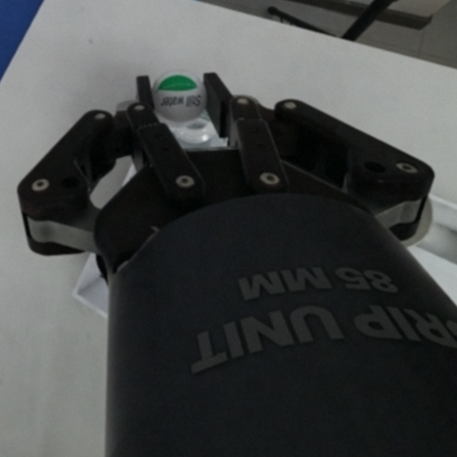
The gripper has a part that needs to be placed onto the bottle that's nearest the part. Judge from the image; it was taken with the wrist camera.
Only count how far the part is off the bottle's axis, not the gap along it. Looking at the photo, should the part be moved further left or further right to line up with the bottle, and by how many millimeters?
Further right, 10 mm
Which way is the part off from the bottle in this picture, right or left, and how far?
Left, 10 mm
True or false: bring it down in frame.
True
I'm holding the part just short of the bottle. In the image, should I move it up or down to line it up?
down
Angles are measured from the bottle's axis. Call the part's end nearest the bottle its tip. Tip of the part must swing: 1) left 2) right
2
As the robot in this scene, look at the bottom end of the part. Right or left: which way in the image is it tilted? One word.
left
